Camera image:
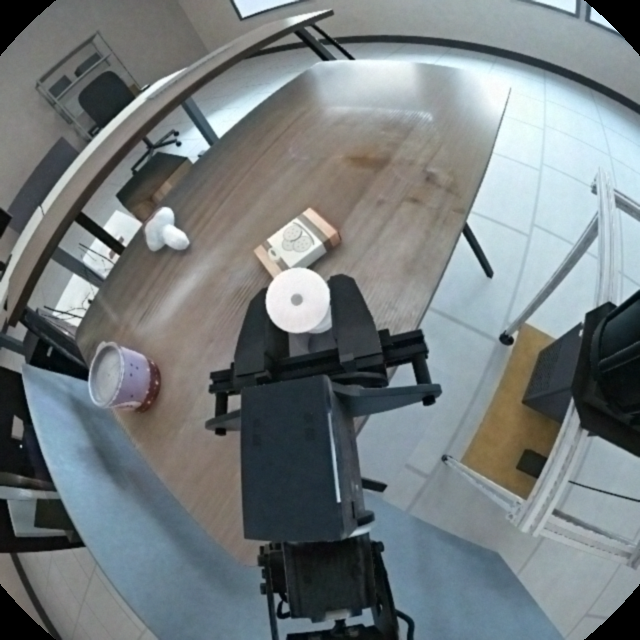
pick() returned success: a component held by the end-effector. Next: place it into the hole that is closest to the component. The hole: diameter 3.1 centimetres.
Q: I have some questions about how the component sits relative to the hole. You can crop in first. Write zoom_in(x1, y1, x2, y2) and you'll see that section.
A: zoom_in(260, 210, 420, 370)
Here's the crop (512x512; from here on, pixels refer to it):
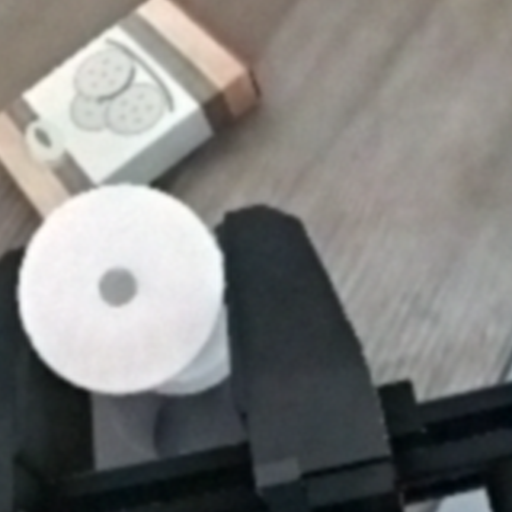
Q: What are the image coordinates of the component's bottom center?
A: [177, 316]
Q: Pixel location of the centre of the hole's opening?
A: [181, 387]
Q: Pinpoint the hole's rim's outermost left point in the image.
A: [108, 394]
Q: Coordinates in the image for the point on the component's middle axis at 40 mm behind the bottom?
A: [131, 294]
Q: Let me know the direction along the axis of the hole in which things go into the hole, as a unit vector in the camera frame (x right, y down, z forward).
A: [0.28, 0.36, 0.89]
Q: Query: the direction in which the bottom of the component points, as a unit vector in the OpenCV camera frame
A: [0.16, 0.04, 0.99]
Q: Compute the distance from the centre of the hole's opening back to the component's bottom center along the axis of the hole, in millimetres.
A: 10 mm
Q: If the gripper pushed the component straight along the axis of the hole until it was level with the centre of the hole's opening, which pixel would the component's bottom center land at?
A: [191, 336]
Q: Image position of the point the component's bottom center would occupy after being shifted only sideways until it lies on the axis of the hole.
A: [165, 369]
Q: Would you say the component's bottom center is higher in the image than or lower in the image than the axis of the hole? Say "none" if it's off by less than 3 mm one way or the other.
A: higher
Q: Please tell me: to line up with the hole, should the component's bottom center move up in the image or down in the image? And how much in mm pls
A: down, 11 mm
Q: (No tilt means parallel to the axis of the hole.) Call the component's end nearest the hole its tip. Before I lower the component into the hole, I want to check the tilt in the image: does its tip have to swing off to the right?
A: Yes
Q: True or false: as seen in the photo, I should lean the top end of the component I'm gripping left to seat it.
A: True
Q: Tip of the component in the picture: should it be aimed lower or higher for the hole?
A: lower
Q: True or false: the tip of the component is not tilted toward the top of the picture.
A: False
